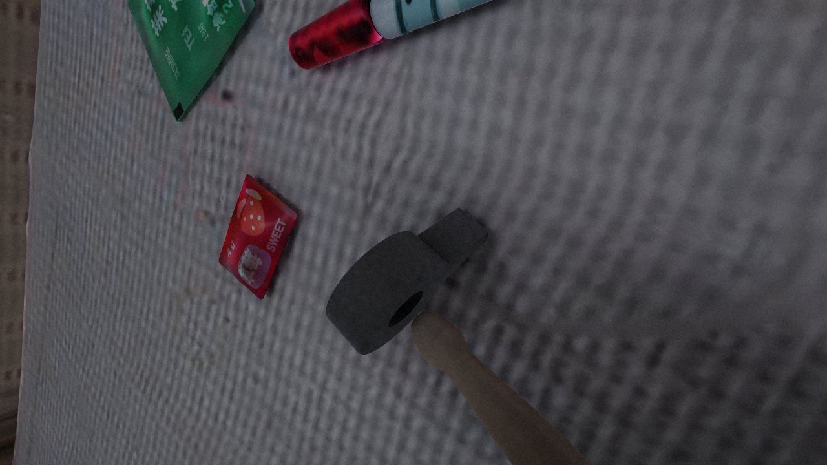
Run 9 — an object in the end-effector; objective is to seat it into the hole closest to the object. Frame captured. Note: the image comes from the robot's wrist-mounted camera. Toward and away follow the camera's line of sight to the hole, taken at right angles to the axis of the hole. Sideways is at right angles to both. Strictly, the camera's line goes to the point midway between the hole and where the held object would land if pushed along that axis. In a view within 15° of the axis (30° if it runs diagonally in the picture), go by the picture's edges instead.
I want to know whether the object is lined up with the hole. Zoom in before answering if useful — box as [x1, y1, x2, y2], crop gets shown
[350, 230, 570, 450]
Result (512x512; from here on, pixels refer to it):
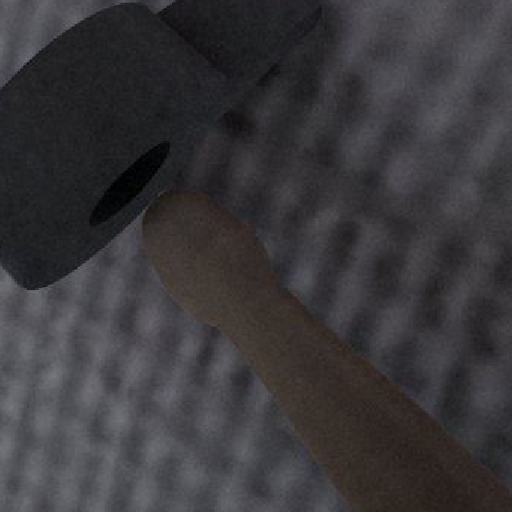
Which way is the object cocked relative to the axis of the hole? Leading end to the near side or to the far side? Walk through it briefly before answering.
If it were straight, the object would be seen about 79° from end-on
It's seen about 76° from end-on
Its tail end leans 79 - 76 = 3° to the near side, so its leading end points to the far side
=> Far side
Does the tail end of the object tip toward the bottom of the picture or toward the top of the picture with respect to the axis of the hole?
Down
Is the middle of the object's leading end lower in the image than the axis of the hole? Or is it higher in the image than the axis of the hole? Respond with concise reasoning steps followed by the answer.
Leading end at (156, 200), hole at (130, 184)
Gap along the axis ≈ 4.1 mm
Pushed straight in, it lands at (134, 179)
Its miss has a component of 6.3 px toward the top of the picture
Scale that way ≈ 7.46 px/mm
Offset = 6.3 / 7.46 = 0.8 mm
=> Higher
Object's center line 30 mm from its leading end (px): (320, 383)
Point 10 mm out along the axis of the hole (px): (183, 236)
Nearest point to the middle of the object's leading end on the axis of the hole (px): (151, 205)
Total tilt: 4°
